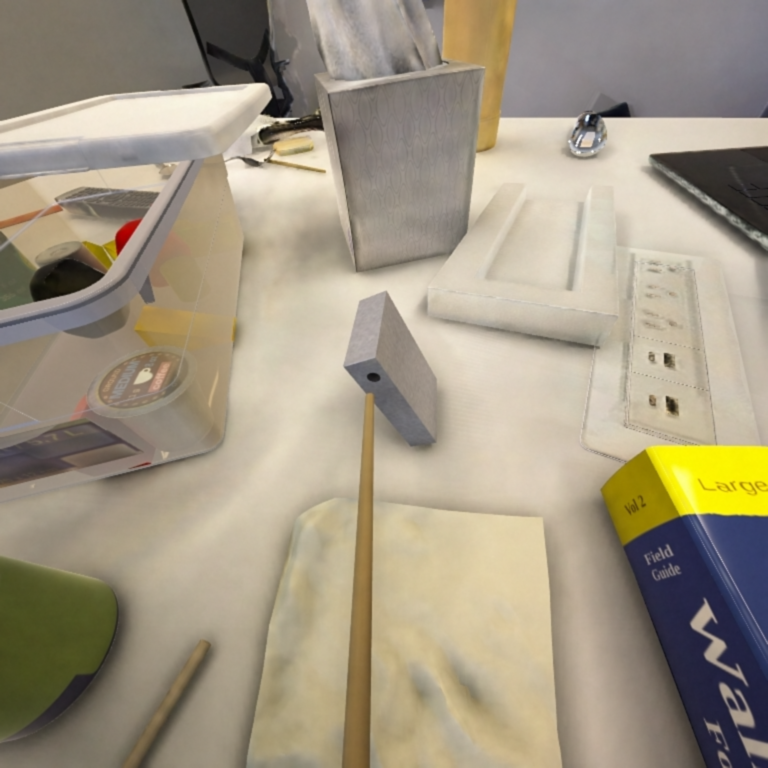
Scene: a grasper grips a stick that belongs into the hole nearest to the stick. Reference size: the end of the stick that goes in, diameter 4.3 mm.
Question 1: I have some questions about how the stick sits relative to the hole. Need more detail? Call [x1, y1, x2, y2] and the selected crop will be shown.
[330, 350, 430, 450]
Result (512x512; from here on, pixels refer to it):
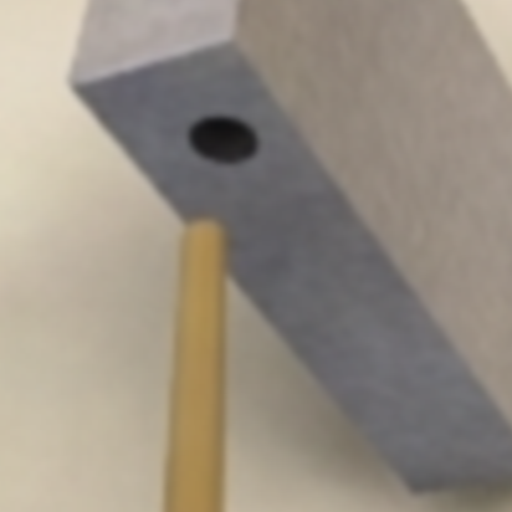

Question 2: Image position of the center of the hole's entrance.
[223, 140]

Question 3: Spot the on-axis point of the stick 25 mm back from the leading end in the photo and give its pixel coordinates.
[194, 476]

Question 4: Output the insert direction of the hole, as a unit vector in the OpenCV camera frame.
[0.10, -0.77, 0.63]

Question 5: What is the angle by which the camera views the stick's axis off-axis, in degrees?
43 degrees

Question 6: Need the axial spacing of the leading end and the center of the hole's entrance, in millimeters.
7.7 mm

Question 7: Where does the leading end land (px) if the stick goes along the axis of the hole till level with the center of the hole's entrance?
[215, 164]

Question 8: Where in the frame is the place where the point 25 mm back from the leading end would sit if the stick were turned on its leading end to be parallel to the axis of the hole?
[159, 505]

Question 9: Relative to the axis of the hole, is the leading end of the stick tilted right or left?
left

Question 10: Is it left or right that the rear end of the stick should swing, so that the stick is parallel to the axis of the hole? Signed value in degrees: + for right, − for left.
-5

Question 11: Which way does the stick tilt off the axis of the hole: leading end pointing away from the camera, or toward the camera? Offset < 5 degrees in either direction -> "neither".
away

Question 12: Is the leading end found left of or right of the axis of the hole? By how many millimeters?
left, 0.3 mm

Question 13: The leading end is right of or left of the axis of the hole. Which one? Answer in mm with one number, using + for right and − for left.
-0.3

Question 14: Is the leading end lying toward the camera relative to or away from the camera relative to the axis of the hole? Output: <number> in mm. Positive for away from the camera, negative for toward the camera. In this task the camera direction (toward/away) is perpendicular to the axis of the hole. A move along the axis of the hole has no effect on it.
3.3

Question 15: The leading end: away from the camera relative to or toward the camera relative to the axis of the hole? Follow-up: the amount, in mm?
away, 3.3 mm
